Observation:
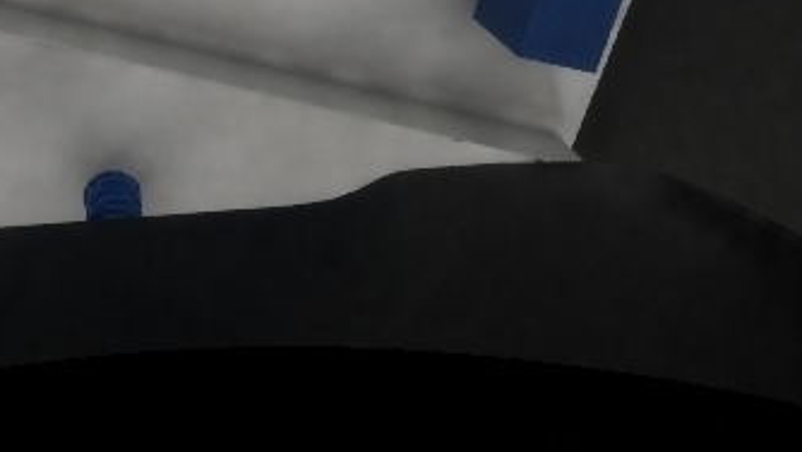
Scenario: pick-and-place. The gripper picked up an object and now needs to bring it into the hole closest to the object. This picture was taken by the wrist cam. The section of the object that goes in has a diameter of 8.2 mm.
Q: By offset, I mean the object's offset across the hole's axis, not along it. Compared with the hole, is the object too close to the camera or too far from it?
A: Too close
